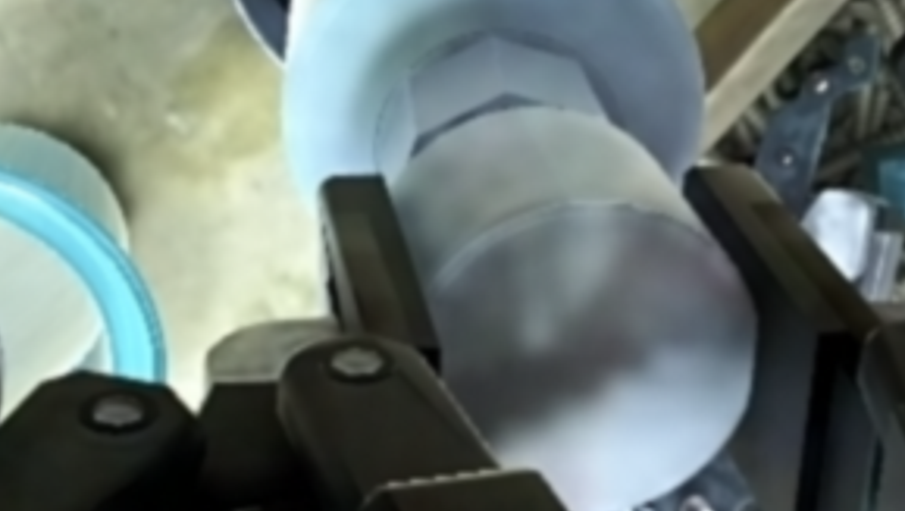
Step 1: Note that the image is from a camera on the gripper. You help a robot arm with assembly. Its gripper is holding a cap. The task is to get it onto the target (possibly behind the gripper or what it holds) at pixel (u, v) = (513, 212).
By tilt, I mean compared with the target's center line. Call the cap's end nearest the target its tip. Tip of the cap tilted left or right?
Left

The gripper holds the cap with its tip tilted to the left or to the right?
The tip is tilted to the left.

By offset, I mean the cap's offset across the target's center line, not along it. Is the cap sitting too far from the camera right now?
Yes

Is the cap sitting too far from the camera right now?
Yes
